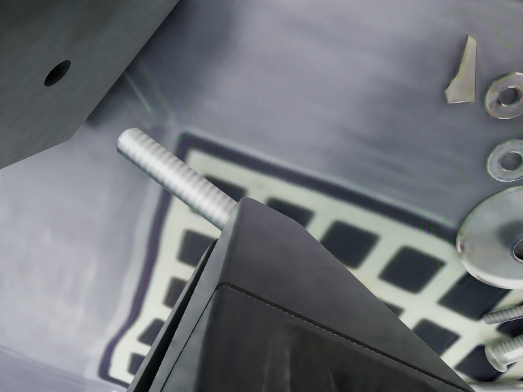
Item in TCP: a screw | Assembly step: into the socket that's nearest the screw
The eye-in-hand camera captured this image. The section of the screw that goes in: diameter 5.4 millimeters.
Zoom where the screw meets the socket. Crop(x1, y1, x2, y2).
crop(30, 10, 340, 320)
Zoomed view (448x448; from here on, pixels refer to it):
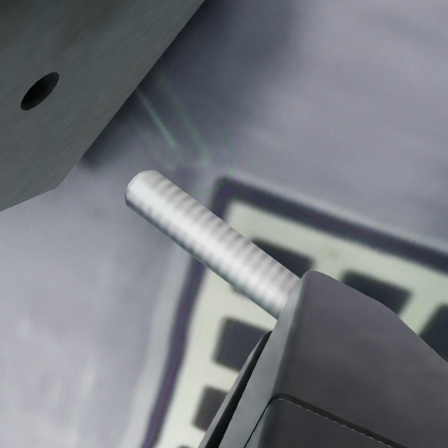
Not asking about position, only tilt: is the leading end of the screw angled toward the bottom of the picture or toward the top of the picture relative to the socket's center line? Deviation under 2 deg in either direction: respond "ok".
Down
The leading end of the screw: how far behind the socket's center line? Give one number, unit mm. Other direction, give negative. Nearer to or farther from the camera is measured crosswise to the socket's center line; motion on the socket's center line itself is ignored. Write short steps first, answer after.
Leading end at (136, 185), socket at (40, 91)
Gap along the axis ≈ 15.9 mm
Pushed straight in, it lands at (26, 88)
Its miss has a component of 12.2 px toward the viewer
Scale that way ≈ 3.15 px/mm
Offset = 12.2 / 3.15 = 3.9 mm
Answer: -3.9
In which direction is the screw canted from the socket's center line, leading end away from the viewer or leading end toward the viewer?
Away
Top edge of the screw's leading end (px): (151, 166)
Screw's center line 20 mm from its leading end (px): (271, 286)
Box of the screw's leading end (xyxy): [120, 166, 152, 203]
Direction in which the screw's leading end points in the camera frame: [-0.80, -0.60, 0.06]
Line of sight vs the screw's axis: 68 deg
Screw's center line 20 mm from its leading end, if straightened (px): (262, 295)
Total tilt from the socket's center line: 15 deg
